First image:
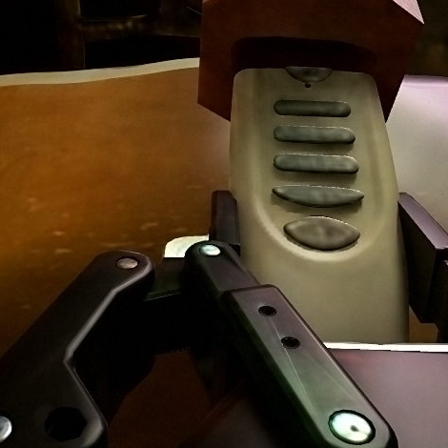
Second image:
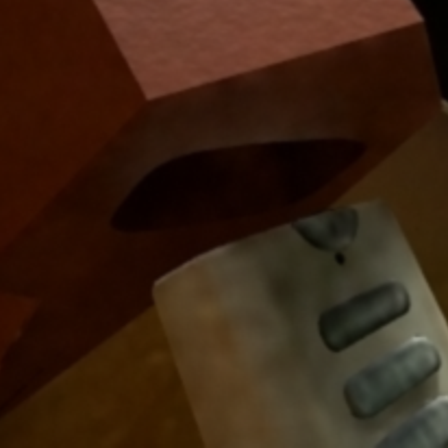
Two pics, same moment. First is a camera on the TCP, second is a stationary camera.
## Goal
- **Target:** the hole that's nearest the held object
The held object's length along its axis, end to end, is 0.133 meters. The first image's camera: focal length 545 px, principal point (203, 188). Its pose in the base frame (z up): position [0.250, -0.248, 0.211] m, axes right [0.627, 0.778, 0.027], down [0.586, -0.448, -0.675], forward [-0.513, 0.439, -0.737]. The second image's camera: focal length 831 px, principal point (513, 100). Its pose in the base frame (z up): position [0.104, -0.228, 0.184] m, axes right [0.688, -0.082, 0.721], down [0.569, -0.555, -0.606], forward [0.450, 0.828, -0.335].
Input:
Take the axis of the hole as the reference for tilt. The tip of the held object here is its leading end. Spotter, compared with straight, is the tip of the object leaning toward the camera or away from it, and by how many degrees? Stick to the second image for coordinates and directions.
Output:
Toward the camera, 11°

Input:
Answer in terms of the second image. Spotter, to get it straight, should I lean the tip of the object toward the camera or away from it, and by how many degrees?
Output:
Away from the camera, 11°
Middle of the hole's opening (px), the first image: (301, 68)
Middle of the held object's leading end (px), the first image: (301, 86)
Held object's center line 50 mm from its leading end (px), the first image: (311, 211)
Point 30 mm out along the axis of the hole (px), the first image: (302, 121)
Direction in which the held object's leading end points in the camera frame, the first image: [0.03, -0.86, 0.51]
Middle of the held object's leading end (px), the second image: (276, 233)
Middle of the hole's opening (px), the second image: (251, 182)
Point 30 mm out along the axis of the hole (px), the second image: (338, 335)
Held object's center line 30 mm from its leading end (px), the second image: (346, 402)
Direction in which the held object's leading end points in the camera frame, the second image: [-0.42, -0.90, 0.12]
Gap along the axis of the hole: 9.8 mm
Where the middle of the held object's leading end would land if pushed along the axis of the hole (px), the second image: (249, 185)
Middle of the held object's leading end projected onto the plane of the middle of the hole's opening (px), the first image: (300, 70)

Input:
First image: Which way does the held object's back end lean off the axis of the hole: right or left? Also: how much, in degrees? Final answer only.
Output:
Right, 2°

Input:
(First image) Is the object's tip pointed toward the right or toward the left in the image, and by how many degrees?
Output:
Toward the left, 2°
